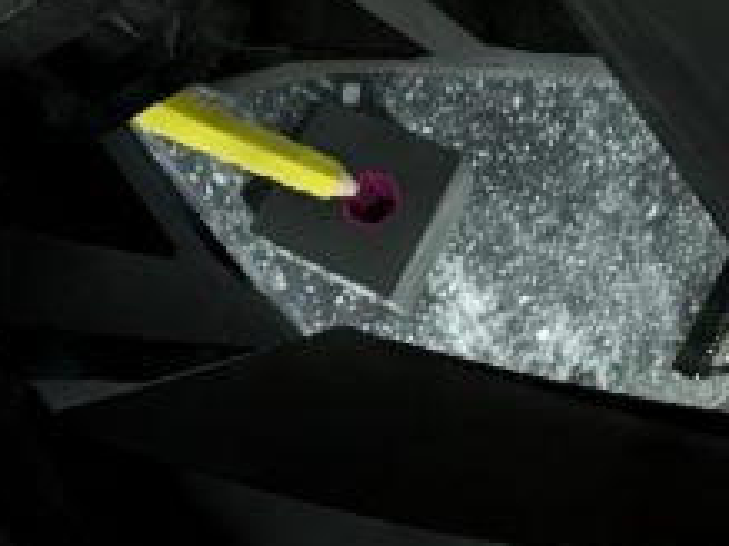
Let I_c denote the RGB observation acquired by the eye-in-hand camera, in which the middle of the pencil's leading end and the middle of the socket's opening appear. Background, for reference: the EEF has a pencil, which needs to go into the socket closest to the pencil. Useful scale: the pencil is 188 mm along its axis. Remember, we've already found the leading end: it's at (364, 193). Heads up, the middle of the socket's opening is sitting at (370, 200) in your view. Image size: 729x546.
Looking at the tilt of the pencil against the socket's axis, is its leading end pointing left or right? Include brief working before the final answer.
Leading end at (364, 193)
30 mm back along its center line: (259, 150)
If it were straight, that would be at (332, 151)
The difference has a component of 76.7 px left
At about 6.51 px/mm, that's 76.7 / 6.51 = 11.8 mm
Its back end leans asin(11.8 / 30) = 23° that way, so its leading end points right
=> right
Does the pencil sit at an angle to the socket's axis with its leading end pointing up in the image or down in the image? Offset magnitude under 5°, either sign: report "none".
none
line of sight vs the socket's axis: 15°
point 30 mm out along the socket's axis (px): (341, 161)
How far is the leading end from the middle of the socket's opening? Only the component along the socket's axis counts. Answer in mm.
Hard to tell from nearly end-on: roughly 0 to 12 mm. A side view would help.
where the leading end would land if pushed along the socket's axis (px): (368, 199)
